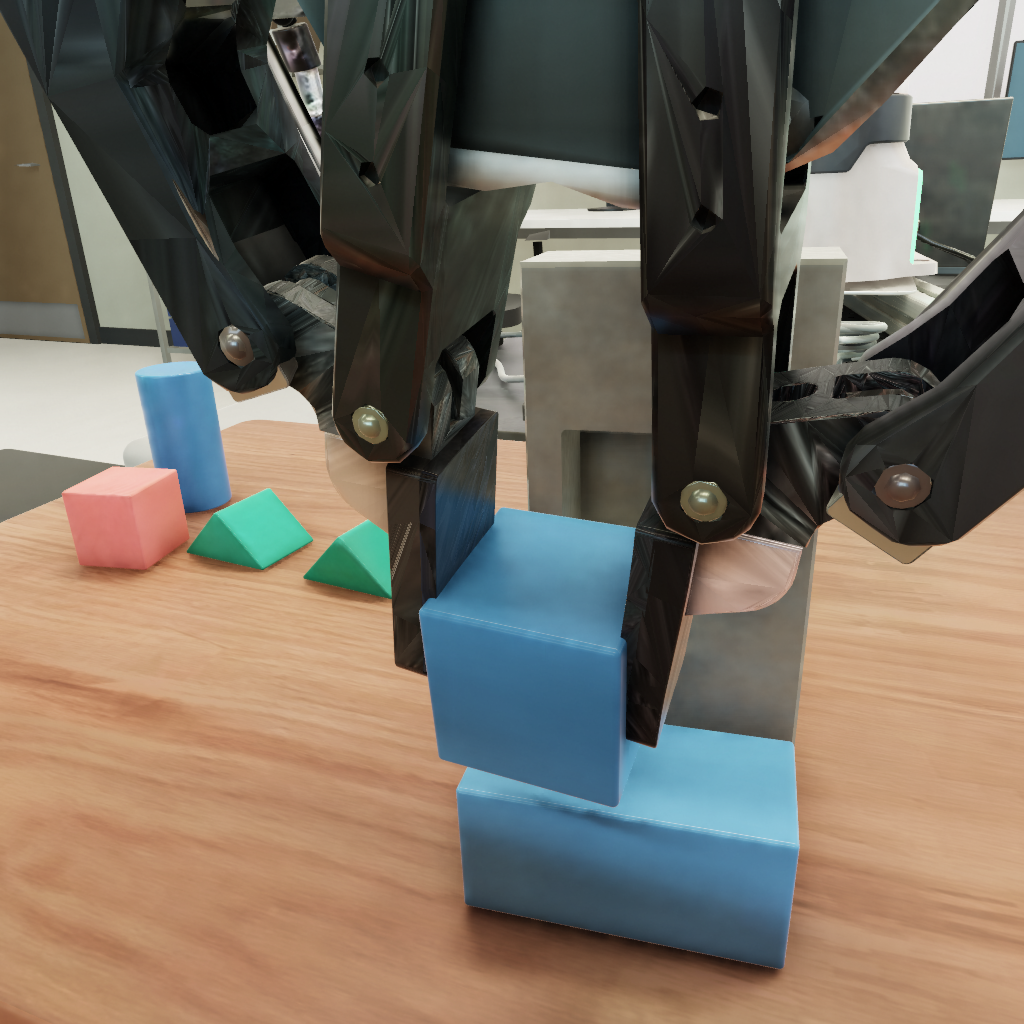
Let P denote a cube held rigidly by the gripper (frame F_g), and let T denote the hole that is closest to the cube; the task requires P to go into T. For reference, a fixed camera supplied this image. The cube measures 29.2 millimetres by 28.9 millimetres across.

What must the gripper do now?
Tilt the cube's rear end 3 degrees right and 10 degrees towards the camera, pivoting on its leading end. Turn it 2 degrees counterclockwise, as seen from its rear end. Shift the cube 4.4 mm right. Then slide it straight in.
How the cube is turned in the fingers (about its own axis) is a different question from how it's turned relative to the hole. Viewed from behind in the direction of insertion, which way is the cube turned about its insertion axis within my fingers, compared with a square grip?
Anticlockwise
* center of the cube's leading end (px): [584, 591]
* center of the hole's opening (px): [643, 513]
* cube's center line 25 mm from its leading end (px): [531, 689]
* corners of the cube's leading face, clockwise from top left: [500, 504], [674, 531], [666, 676], [509, 641]
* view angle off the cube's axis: 40 degrees
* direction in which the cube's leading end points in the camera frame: [0.38, -0.49, 0.79]
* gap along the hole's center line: 35.8 mm
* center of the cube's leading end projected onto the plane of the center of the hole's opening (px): [620, 512]
